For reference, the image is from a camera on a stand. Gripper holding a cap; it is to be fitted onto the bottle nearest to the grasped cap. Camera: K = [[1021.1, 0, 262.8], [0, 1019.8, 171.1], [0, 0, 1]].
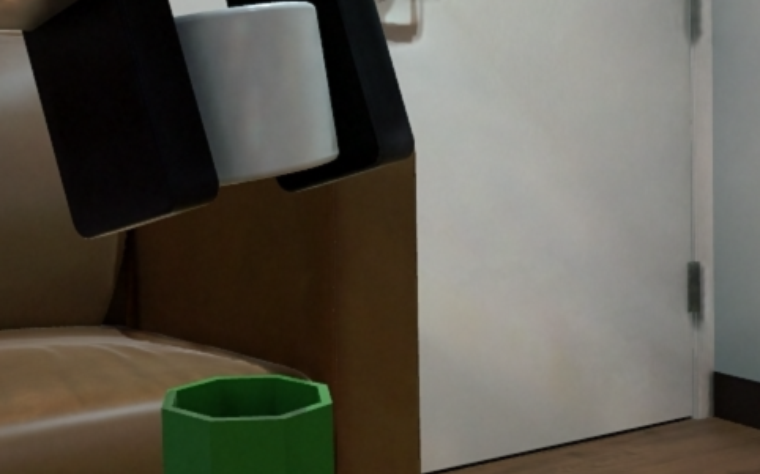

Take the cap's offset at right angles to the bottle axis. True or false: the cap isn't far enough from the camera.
True
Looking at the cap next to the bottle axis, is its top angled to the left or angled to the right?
Left
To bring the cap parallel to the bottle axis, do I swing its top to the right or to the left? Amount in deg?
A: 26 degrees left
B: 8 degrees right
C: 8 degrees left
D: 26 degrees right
B
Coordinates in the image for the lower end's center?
(227, 176)
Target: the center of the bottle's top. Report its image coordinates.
(247, 396)
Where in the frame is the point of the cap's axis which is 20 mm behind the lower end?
(202, 26)
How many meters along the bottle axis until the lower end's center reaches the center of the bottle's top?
0.031 m
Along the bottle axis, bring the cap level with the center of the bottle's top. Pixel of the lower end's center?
(234, 407)
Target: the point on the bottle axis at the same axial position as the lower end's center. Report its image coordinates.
(240, 174)
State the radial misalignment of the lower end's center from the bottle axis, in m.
0.006 m
